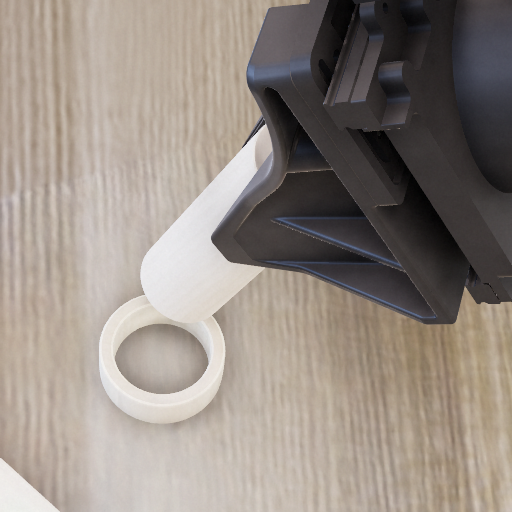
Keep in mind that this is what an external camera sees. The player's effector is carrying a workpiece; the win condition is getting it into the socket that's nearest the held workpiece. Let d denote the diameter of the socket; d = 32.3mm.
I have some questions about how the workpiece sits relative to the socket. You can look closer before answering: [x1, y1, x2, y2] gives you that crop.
[10, 220, 290, 500]
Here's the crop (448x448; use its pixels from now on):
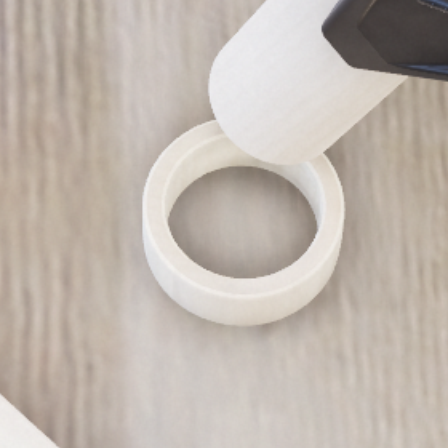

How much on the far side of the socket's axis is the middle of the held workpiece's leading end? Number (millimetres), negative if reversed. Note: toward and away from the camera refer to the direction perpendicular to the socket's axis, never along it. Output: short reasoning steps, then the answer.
Leading end at (276, 96), socket at (243, 204)
Gap along the axis ≈ 13.8 mm
Pushed straight in, it lands at (274, 127)
Its miss has a component of 78.8 px further from the camera
Scale that way ≈ 4.26 px/mm
Offset = 78.8 / 4.26 = 18.5 mm
=> 18.5

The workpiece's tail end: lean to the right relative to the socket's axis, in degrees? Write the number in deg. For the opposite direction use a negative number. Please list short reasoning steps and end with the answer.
Leading end at (276, 96)
20 mm back along its center line: (313, 61)
If it were straight, that would be at (280, 49)
The difference has a component of 33.8 px to the right
At about 5.02 px/mm, that's 33.8 / 5.02 = 6.7 mm
Its tail end leans asin(6.7 / 20) = 20° that way, so its leading end points to the left
=> 20

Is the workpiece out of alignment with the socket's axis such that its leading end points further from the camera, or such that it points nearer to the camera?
further
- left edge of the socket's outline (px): (162, 199)
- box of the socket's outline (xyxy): [164, 132, 323, 278]
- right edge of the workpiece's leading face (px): (343, 110)
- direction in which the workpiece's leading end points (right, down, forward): [-0.41, 0.37, 0.84]
